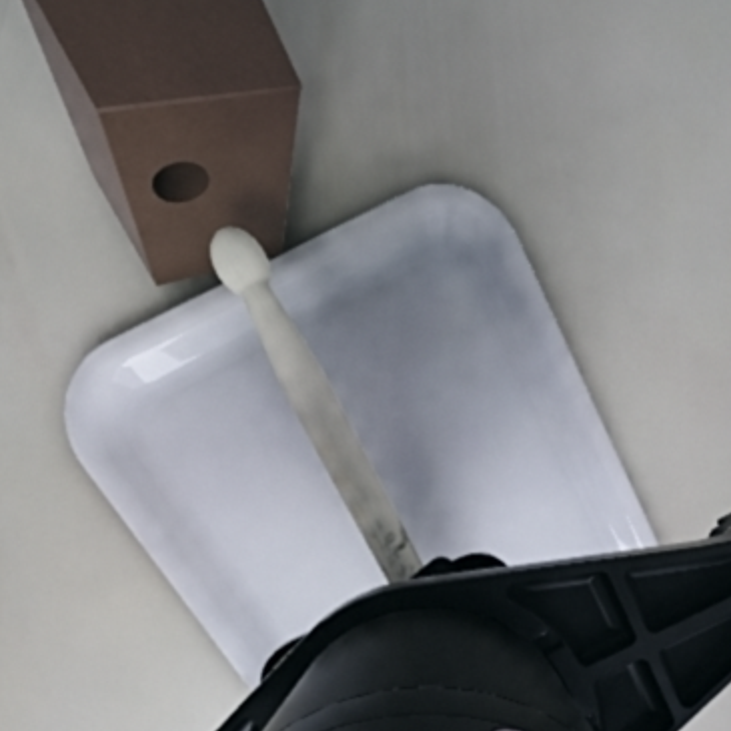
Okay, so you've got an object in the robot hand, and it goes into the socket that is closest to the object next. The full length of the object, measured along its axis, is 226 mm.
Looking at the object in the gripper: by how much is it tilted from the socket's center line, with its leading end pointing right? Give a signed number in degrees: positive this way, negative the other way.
-0.3
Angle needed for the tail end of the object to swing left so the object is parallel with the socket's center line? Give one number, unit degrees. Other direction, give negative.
0.3
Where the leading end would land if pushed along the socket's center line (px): (195, 177)
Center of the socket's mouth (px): (181, 183)
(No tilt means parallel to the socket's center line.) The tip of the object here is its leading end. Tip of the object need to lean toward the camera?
No
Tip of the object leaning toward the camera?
Yes
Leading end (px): (223, 230)
